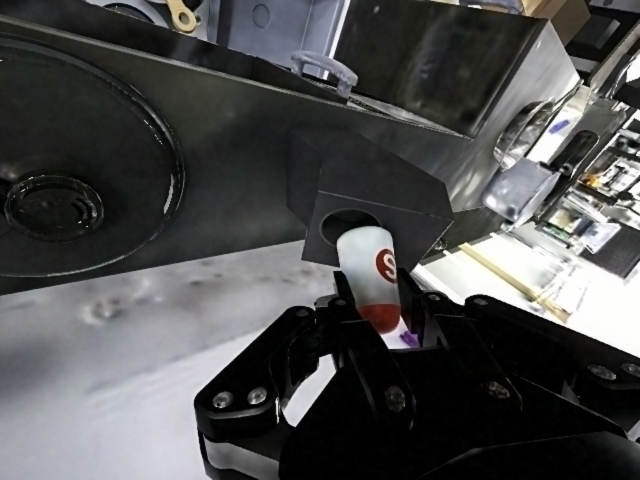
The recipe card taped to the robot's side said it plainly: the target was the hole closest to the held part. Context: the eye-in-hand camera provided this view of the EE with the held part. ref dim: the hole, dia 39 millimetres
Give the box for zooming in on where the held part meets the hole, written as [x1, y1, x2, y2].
[290, 170, 470, 350]
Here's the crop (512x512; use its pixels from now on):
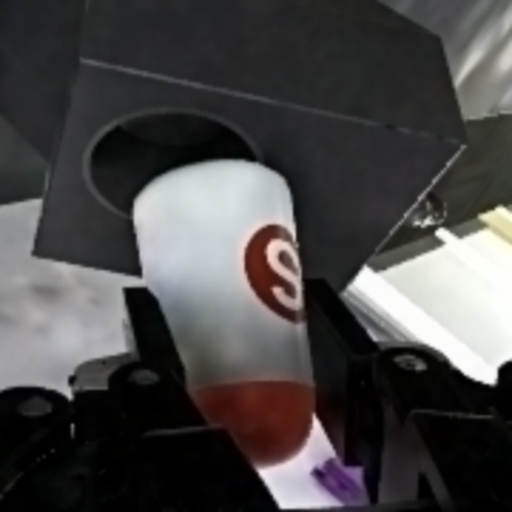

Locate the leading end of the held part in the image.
(208, 192)

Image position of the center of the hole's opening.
(172, 173)

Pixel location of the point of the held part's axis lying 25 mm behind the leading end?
(224, 297)

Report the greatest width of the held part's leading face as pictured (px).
149

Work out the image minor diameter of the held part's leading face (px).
65

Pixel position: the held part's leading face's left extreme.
(135, 199)

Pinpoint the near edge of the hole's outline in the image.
(172, 112)

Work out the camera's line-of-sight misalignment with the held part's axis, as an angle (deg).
64

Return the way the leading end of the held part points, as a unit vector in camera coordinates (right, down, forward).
[-0.06, -0.89, 0.45]

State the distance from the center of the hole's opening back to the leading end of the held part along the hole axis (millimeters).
6.9

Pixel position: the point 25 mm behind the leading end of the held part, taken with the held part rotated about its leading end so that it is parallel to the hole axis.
(207, 285)

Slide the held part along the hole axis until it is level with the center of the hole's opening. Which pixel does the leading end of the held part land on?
(208, 169)

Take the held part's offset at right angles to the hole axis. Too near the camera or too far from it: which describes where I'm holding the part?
Too near the camera.

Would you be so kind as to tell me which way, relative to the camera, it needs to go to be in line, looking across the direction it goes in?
Away from the camera

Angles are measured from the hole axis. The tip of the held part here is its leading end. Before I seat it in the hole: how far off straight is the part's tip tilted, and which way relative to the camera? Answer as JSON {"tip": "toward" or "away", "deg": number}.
{"tip": "toward", "deg": 13}

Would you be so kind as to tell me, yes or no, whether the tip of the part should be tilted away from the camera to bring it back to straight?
Yes

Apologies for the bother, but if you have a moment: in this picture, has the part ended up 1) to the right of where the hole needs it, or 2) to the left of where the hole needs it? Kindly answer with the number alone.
1

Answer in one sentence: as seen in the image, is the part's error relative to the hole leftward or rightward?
Its error is rightward.

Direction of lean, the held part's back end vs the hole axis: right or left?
right

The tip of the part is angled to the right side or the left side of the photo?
It is angled to the left side.
